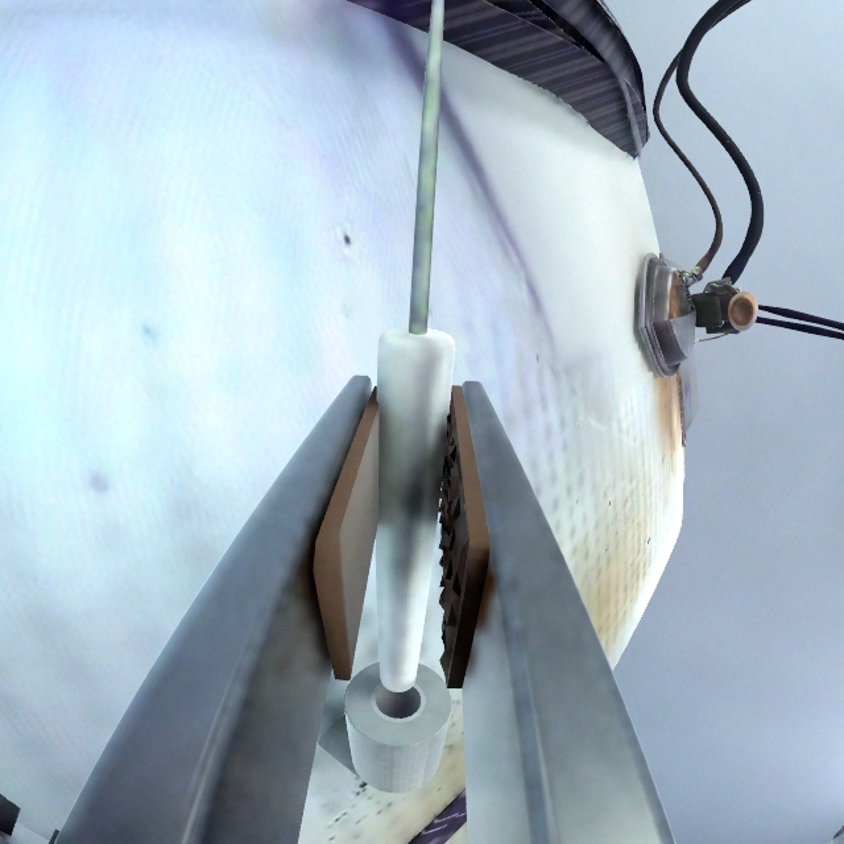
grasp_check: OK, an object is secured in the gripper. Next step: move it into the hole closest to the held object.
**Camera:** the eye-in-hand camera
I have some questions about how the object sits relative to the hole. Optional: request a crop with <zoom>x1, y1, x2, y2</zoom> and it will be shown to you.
<zoom>350, 580, 500, 730</zoom>
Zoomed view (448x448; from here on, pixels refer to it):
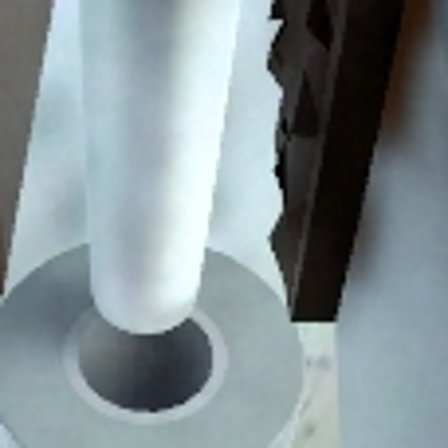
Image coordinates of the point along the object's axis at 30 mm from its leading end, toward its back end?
(154, 102)
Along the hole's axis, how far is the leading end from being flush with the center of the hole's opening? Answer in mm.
7.4 mm
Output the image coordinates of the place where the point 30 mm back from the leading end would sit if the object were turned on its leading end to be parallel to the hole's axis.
(152, 96)
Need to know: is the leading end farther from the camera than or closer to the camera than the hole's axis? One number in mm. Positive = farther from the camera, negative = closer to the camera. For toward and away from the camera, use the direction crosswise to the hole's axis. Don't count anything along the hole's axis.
+2.4
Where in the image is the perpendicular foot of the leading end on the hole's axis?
(147, 317)
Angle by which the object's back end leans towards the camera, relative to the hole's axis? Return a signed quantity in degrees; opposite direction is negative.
+1
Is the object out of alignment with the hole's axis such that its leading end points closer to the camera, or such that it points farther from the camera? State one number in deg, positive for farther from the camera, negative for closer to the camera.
+1
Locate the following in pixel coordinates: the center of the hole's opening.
(145, 355)
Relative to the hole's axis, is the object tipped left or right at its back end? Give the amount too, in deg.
0°
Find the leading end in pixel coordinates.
(144, 297)
